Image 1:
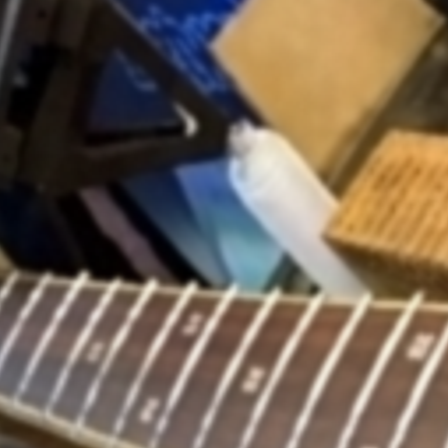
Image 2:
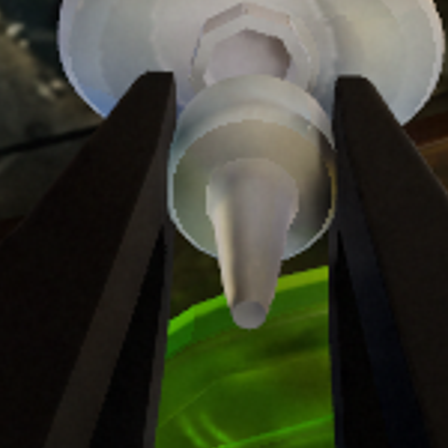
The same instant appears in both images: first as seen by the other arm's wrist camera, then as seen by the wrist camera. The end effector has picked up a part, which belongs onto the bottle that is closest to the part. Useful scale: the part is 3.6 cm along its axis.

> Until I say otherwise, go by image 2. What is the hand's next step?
Swing the part's rear end 2 degrees to the right and 3 degrees toward the top of the picture, pivoting on its leading end. Move the part 7.6 mm toward the top of the picture. Then push it straight on.
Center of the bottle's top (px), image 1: (235, 132)
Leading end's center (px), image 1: (219, 144)
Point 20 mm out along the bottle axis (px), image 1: (204, 93)
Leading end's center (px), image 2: (253, 151)
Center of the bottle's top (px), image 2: (250, 74)
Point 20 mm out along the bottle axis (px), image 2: (257, 127)
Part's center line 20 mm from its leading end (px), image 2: (251, 231)
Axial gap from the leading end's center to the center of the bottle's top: 2.1 mm
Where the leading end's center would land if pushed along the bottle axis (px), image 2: (252, 145)
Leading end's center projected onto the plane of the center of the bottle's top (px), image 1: (222, 148)
